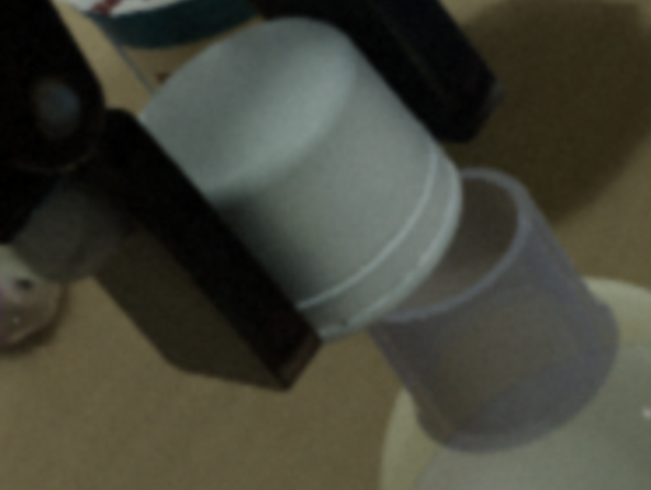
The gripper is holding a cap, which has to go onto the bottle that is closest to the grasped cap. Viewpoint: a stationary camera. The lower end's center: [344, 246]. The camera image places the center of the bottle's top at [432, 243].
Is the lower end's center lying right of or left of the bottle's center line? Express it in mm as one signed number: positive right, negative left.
-8.8
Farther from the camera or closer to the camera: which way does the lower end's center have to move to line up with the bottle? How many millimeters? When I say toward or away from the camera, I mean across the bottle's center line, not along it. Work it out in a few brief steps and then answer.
Lower end at [344, 246], bottle at [432, 243]
Gap along the axis ≈ 8.2 mm
Pushed straight on, it lands at [375, 295]
Its miss has a component of 14.3 px closer to the camera
Scale that way ≈ 5.19 px/mm
Offset = 14.3 / 5.19 = 2.8 mm
Answer: farther, 2.8 mm
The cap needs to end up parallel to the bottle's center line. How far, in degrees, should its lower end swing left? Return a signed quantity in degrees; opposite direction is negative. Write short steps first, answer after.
Lower end at [344, 246]
20 mm back along its center line: [254, 126]
If it were straight, that would be at [264, 120]
The difference has a component of 12.1 px left
At about 9.16 px/mm, that's 12.1 / 9.16 = 1.3 mm
Its top leans asin(1.3 / 20) = 4° that way, so its lower end points right
Answer: 4
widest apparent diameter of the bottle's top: 213 px
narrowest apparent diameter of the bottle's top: 127 px
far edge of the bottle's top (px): [398, 190]
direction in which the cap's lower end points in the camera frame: [0.52, 0.66, 0.54]
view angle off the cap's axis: 55°
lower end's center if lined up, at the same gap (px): [402, 194]
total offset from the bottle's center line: 9.2 mm
